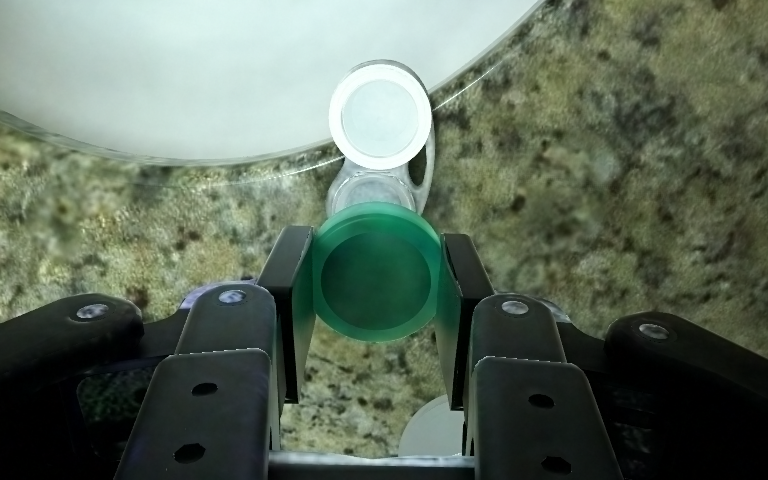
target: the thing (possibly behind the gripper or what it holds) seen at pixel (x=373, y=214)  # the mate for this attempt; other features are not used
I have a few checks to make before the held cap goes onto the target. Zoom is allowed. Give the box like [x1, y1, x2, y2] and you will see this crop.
[260, 80, 520, 340]
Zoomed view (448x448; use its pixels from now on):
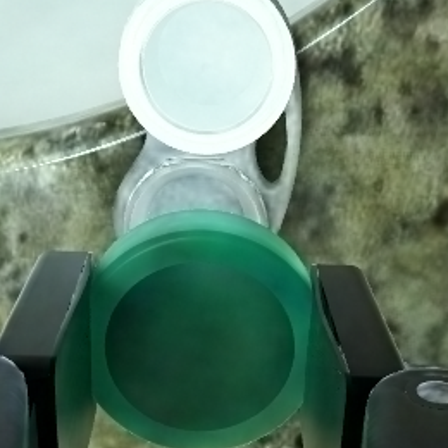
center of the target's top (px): [195, 232]
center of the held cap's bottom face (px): [200, 317]
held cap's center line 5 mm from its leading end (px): [200, 334]
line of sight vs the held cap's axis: 26°
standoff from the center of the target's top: 55.8 mm
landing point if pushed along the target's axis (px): [209, 202]
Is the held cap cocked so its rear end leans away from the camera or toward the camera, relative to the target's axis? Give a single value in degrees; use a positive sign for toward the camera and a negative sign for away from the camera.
-3
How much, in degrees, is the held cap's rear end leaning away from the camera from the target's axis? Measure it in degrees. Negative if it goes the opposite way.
3
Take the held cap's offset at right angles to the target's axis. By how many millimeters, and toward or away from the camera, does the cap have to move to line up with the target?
6.0 mm away from the camera.
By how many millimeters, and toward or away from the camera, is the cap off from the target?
6.0 mm toward the camera.
